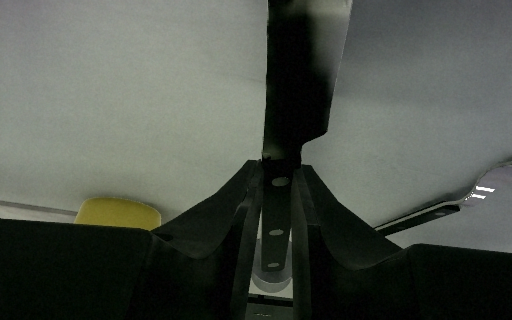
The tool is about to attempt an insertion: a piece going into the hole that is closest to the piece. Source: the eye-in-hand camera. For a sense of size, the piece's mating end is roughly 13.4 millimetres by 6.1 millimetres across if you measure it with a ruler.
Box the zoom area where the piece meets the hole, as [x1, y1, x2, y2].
[220, 220, 320, 320]
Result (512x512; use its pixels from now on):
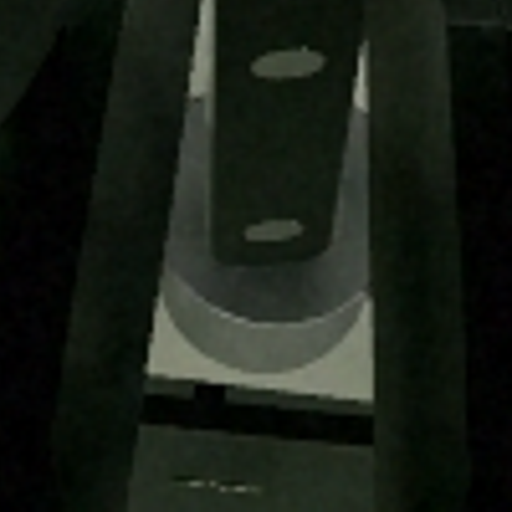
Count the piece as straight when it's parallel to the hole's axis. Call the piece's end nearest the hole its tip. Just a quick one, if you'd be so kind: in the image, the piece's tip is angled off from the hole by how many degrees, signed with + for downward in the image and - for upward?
+8°
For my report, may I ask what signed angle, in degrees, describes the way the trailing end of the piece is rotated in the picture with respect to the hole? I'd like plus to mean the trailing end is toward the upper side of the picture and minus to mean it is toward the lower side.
+8°
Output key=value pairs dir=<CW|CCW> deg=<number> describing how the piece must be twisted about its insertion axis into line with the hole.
dir=CW deg=11
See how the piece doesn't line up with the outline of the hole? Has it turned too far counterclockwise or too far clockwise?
counterclockwise
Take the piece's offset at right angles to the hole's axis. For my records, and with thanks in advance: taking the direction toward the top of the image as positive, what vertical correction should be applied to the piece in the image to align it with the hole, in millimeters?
+6 mm
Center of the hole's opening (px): (275, 196)
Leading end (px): (266, 244)
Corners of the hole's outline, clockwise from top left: (209, 153), (347, 166), (342, 240), (203, 227)
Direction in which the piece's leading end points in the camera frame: [0.01, 0.53, 0.85]
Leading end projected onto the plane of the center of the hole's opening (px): (265, 249)
